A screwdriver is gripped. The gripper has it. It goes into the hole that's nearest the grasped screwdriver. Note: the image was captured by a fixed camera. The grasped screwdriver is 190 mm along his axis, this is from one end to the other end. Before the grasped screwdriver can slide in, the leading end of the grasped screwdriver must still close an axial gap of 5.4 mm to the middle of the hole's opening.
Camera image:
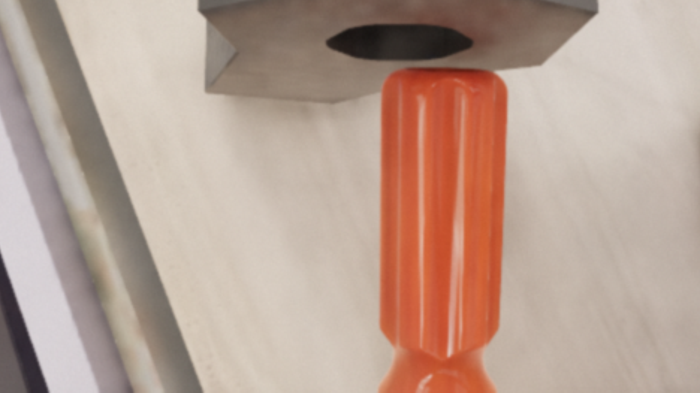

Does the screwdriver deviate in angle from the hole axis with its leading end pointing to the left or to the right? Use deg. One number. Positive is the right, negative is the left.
+2
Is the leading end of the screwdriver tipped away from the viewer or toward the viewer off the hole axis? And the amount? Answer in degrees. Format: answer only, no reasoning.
toward, 16 degrees
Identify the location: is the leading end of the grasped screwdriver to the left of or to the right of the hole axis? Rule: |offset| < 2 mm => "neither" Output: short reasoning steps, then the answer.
Leading end at [444, 69], hole at [400, 44]
Gap along the axis ≈ 5.4 mm
Pushed straight in, it lands at [444, 46]
Its miss has a component of 44.0 px to the right
Scale that way ≈ 4.33 px/mm
Offset = 44.0 / 4.33 = 10.2 mm
Final answer: right
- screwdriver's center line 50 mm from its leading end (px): [440, 275]
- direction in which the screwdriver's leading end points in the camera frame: [0.02, -0.99, -0.14]
